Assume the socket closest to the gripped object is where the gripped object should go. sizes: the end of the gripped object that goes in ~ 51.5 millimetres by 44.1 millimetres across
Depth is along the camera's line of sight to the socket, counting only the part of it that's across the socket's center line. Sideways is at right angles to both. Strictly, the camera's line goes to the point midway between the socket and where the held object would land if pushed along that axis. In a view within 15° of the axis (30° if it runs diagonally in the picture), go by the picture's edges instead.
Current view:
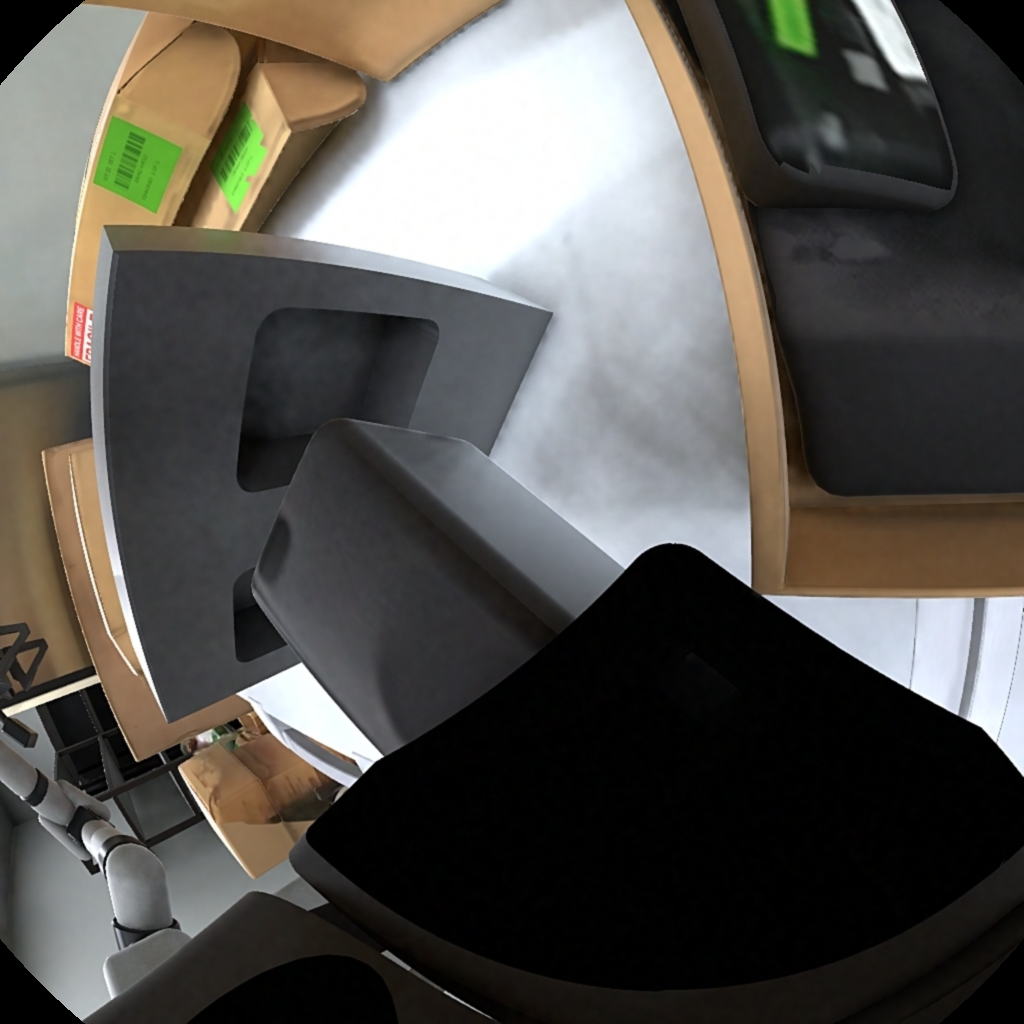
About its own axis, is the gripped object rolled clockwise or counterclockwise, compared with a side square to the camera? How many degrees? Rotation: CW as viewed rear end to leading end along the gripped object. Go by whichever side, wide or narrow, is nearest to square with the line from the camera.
counterclockwise, 30°
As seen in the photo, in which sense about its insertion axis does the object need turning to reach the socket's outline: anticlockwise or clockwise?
anticlockwise
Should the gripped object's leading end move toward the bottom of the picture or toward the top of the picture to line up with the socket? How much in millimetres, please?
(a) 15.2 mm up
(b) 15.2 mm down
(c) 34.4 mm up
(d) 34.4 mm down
a
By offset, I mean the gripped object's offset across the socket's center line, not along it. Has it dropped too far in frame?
Yes
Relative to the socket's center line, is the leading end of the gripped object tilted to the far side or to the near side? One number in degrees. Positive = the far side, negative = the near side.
-4
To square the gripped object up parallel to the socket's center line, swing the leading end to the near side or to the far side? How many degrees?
far side, 4°
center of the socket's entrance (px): (341, 401)
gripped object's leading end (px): (358, 504)
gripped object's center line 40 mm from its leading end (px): (485, 627)
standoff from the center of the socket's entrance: 27.0 mm
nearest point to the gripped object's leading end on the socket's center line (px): (403, 455)
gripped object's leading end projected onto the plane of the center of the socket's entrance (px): (301, 443)
